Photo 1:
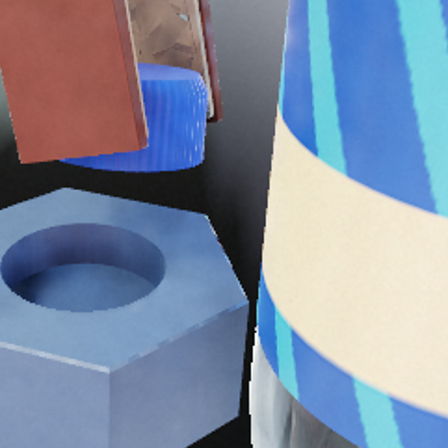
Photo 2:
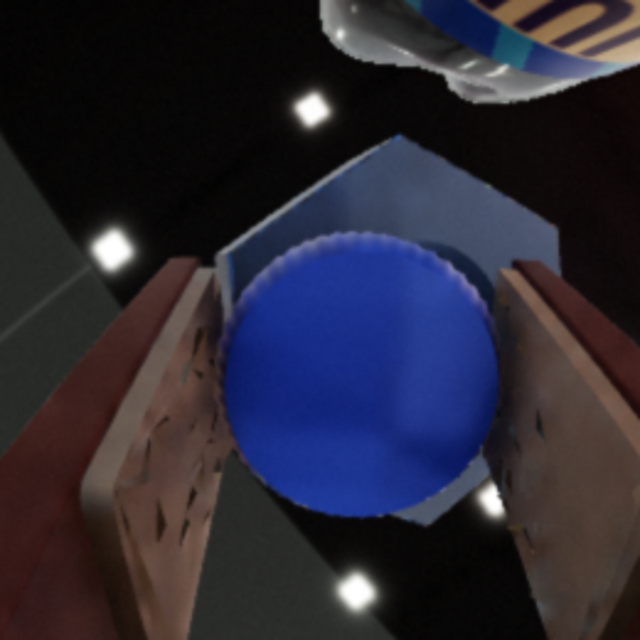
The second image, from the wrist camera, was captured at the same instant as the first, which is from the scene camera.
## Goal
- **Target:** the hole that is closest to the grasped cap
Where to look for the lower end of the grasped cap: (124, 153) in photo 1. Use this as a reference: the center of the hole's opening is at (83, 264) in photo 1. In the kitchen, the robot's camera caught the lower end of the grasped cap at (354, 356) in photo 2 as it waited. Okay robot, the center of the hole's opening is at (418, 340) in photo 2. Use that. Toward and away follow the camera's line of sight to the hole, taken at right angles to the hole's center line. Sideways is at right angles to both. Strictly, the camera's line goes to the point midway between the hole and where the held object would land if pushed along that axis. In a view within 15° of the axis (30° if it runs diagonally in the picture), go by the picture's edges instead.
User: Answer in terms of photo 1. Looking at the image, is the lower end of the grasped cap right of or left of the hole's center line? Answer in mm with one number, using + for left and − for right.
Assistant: -8

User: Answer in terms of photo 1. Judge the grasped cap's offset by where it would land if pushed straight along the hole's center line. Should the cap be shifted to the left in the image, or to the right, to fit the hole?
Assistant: It should be shifted to the left.

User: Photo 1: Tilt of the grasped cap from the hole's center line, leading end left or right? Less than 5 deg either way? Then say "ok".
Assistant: ok

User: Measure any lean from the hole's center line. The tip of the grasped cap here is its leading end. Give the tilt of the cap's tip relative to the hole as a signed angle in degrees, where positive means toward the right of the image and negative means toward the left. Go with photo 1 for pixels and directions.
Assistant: -2°

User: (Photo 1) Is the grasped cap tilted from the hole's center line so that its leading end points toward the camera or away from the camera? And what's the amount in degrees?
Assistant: toward, 14 deg

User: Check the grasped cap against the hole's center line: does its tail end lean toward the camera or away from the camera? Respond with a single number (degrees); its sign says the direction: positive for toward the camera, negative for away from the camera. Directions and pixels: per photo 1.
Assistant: -14

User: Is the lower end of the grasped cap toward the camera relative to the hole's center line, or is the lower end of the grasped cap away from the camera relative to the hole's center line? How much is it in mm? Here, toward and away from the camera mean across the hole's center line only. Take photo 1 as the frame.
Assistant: away, 13 mm

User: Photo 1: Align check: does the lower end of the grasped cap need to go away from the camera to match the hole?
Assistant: no
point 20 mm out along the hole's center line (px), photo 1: (83, 168)
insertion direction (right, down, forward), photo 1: [-0.04, 0.87, 0.49]
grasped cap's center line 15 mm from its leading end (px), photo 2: (362, 389)
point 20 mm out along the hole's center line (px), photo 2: (478, 360)
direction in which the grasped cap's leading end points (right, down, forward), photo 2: [-0.02, -0.20, 0.98]
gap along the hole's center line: 17 mm
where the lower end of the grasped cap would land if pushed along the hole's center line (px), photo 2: (321, 339)
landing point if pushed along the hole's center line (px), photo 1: (122, 228)

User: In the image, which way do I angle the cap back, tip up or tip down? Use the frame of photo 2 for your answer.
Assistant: Tip down

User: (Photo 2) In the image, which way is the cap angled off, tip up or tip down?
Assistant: Tip up

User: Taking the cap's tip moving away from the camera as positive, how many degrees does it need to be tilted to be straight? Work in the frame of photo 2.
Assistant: -11°

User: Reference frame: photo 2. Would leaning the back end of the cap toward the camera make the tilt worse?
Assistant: Yes
